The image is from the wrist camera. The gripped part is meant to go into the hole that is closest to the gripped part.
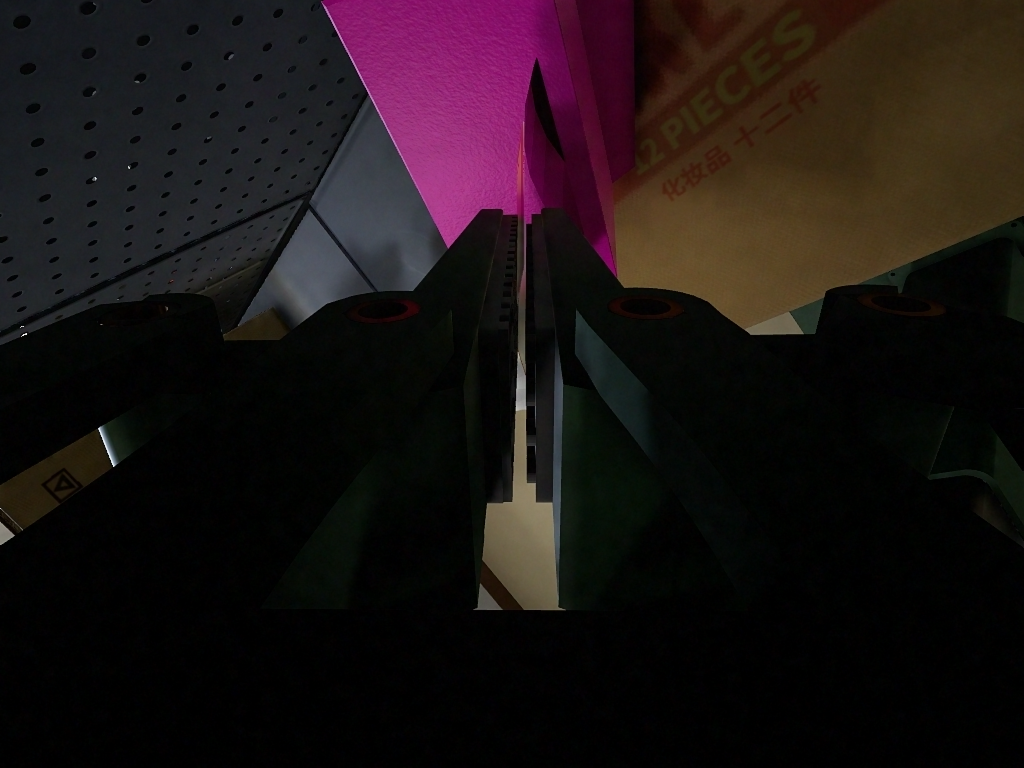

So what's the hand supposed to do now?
Swing the gripped part's rear end 3 degrees left and 4 degrees away from the camera, pivoting on its leading end. Move the gripped part 1.6 mm right and 9.6 mm toward the camera. Then guide it straight in.
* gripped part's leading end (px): [538, 218]
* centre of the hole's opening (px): [548, 171]
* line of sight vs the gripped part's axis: 35 degrees
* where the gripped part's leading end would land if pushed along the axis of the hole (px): [539, 203]
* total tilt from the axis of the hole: 5 degrees
